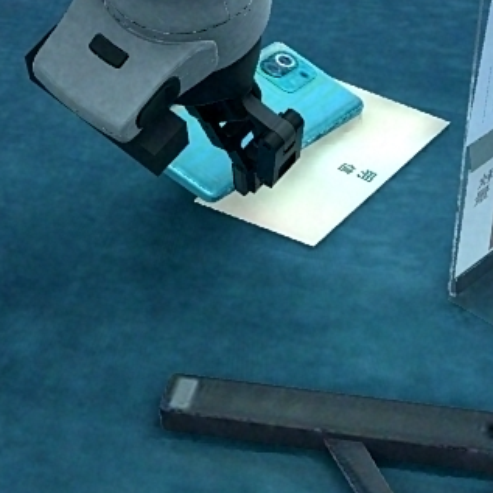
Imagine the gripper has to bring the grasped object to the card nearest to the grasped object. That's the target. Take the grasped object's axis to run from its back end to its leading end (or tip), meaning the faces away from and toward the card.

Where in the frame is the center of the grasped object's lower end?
(247, 127)

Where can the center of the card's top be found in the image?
(320, 159)

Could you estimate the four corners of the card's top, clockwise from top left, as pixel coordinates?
(186, 197), (323, 74), (451, 121), (317, 250)

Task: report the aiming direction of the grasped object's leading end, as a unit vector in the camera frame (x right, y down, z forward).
[-0.28, 0.69, 0.67]

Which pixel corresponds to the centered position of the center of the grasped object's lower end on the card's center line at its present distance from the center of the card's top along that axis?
(318, 123)

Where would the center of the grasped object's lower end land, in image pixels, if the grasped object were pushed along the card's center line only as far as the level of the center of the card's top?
(250, 162)

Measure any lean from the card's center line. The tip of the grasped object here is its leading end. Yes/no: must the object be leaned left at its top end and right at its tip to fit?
yes

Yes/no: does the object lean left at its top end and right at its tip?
no

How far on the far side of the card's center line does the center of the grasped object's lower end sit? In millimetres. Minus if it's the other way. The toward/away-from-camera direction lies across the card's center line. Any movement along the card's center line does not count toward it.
1.9

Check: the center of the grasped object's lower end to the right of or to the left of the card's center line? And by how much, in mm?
Left, 42.6 mm

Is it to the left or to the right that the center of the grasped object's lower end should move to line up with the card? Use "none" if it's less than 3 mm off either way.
Right

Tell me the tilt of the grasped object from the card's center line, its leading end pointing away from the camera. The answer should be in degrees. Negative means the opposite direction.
3

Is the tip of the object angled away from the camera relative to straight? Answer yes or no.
yes

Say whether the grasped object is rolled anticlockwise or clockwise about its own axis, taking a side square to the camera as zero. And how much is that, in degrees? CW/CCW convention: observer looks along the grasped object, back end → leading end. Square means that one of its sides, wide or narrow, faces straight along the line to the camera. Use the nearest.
Clockwise, 24 deg

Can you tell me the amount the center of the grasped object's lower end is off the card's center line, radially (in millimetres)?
42.6 mm
